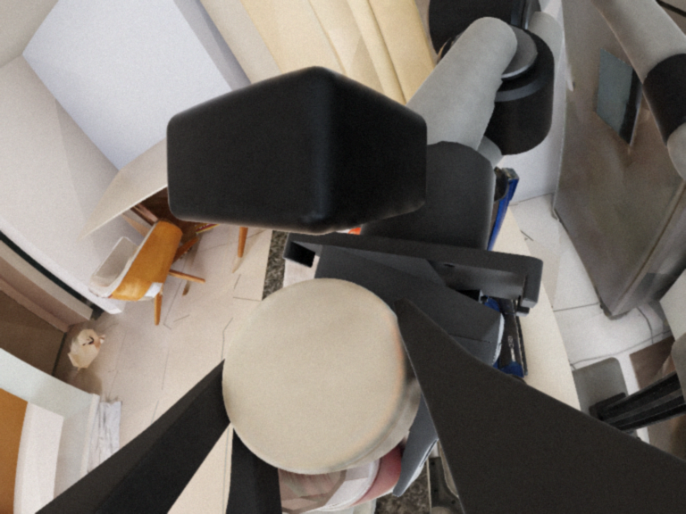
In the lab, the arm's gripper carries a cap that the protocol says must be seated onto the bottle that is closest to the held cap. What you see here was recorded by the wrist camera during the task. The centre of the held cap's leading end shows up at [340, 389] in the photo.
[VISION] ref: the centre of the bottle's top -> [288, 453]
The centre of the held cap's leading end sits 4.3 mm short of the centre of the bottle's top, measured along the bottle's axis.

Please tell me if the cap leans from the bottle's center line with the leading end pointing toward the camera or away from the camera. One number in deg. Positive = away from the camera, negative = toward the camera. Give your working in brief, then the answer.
If it were straight, the cap would be seen about 26° from end-on
It's seen about 21° from end-on
Its rear end leans 26 - 21 = 5° toward the camera, so its leading end points away from the camera
=> 5

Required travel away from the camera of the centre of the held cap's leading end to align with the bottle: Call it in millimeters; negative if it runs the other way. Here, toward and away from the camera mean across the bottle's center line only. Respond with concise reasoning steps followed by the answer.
Leading end at [340, 389], bottle at [288, 453]
Gap along the axis ≈ 4.3 mm
Pushed straight on, it lands at [346, 392]
Its miss has a component of 39.4 px toward the camera
Scale that way ≈ 3.46 px/mm
Offset = 39.4 / 3.46 = 11.4 mm
=> 11.4
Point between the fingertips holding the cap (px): [324, 345]
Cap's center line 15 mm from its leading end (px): [317, 376]
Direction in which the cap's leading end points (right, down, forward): [0.31, 0.53, 0.79]
